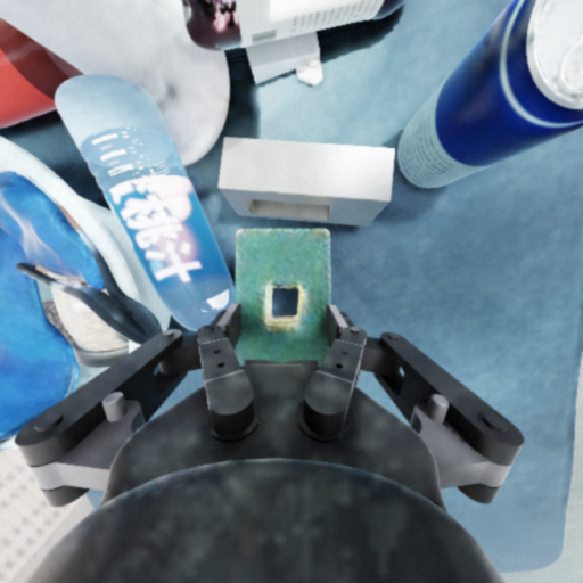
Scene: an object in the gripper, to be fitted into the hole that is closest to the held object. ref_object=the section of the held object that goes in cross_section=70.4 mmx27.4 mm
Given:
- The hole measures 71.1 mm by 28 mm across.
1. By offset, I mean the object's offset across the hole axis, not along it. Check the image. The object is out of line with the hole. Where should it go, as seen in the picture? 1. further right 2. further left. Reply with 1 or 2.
1
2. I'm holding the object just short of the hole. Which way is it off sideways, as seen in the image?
Left.
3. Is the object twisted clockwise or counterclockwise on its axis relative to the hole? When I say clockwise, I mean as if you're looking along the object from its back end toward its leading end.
Clockwise
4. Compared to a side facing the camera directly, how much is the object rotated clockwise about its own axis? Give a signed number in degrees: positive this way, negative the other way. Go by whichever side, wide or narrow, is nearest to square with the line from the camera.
-1
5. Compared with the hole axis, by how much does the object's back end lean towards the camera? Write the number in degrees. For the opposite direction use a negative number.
-4
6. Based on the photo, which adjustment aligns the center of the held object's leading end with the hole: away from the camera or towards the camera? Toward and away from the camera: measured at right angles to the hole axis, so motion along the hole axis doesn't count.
Away
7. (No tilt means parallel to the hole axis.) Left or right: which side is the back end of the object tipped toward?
Right
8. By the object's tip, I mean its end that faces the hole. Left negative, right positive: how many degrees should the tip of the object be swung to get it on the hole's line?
6°
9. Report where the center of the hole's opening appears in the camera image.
(288, 210)
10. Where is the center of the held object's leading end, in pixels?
(283, 232)
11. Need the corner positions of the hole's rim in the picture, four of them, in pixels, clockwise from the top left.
(242, 198), (333, 206), (328, 220), (251, 214)
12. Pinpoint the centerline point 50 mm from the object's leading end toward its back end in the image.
(284, 295)
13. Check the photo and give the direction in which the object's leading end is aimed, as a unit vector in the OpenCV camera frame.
[0.00, -1.00, -0.04]
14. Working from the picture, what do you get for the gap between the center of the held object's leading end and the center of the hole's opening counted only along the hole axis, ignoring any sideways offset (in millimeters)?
23 mm
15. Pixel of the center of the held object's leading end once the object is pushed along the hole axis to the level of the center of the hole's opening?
(286, 204)
